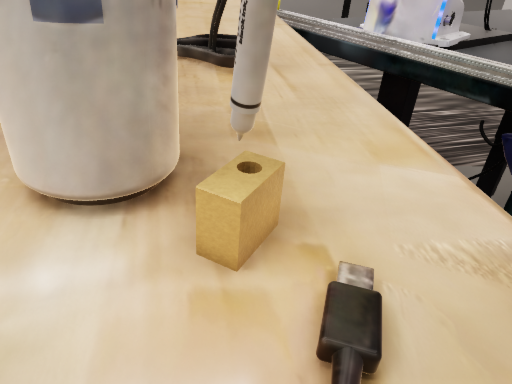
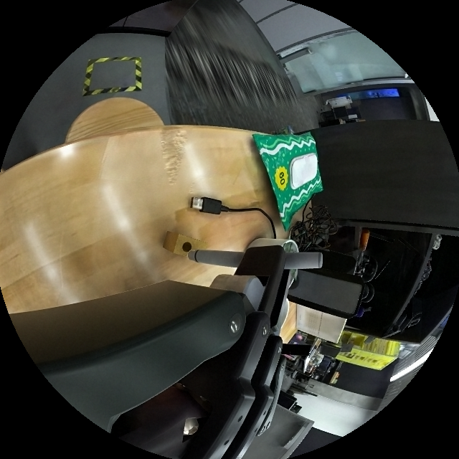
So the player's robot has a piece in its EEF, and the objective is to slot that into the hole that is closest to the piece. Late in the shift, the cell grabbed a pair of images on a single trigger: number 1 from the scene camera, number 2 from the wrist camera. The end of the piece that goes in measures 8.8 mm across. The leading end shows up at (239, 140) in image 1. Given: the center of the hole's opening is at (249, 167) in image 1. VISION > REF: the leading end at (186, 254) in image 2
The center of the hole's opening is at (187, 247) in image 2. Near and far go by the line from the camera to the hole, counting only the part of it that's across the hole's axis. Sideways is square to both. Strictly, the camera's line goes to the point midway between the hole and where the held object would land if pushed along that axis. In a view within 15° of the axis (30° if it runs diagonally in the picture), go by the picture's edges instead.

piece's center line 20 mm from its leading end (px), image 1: (246, 92)
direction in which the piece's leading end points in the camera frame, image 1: [-0.16, 0.70, 0.69]
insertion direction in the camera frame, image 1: [-0.07, 0.85, 0.53]
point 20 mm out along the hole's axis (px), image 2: (198, 251)
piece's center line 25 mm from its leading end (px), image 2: (207, 256)
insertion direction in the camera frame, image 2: [-0.67, -0.07, 0.74]
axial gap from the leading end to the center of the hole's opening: 8 mm
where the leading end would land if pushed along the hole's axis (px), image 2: (182, 253)
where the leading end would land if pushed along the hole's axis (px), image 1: (238, 159)
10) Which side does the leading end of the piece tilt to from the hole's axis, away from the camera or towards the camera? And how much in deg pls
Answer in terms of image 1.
13° away
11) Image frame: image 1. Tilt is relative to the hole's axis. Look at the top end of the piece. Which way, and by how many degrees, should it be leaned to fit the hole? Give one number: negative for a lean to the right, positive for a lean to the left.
+5°
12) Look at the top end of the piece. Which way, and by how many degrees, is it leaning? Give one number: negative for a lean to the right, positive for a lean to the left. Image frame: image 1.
-5°
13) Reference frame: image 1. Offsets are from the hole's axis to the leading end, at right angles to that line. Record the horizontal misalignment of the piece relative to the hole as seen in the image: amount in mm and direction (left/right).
4 mm left
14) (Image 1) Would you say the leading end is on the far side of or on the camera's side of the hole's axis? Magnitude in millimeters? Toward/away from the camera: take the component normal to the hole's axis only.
5 mm to the far side
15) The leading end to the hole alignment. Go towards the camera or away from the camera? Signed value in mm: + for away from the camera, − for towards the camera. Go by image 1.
-5
